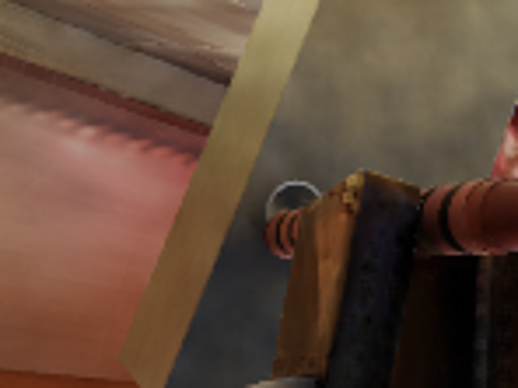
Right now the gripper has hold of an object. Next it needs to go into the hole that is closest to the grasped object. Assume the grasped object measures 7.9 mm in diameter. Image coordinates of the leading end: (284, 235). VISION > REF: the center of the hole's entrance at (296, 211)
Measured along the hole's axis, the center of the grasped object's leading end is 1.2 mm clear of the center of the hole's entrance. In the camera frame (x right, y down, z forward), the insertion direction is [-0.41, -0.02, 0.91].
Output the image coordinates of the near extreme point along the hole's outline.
(270, 206)

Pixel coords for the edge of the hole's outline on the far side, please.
(321, 216)

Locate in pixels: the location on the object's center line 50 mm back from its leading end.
(406, 224)

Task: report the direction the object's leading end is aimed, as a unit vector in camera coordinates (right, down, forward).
[-0.42, 0.08, 0.90]

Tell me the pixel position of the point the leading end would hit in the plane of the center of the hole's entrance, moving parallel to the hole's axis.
(282, 234)

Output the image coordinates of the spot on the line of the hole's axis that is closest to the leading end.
(298, 211)

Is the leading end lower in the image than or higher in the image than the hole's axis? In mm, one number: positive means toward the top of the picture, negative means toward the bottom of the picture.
-4.3

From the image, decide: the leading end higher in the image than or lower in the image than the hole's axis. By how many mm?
lower, 4.3 mm

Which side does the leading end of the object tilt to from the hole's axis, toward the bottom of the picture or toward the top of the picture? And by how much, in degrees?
down, 5°

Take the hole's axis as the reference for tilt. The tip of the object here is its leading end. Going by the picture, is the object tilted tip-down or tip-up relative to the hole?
tip-down

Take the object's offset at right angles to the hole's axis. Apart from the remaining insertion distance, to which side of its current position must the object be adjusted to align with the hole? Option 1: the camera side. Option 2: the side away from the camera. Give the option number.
2

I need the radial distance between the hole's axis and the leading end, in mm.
4.6 mm
